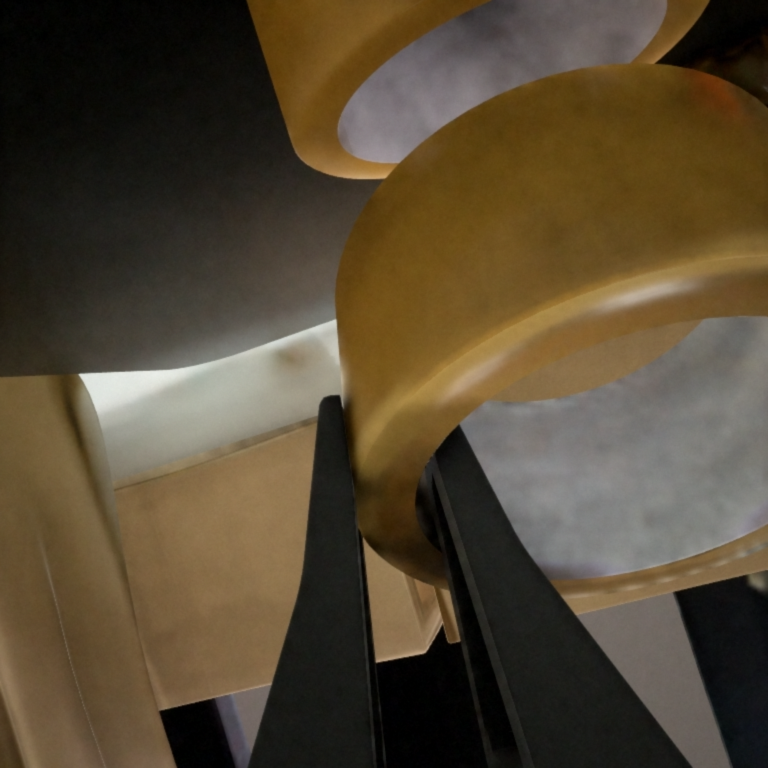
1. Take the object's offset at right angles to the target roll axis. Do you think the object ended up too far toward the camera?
Yes
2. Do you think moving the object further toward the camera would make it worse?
Yes
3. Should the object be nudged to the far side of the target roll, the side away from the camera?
Yes
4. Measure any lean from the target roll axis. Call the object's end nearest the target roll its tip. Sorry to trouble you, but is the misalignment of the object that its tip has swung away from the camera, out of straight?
Yes
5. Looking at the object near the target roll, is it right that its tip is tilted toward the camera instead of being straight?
No
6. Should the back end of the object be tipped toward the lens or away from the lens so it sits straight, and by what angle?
Away from the lens, 39°
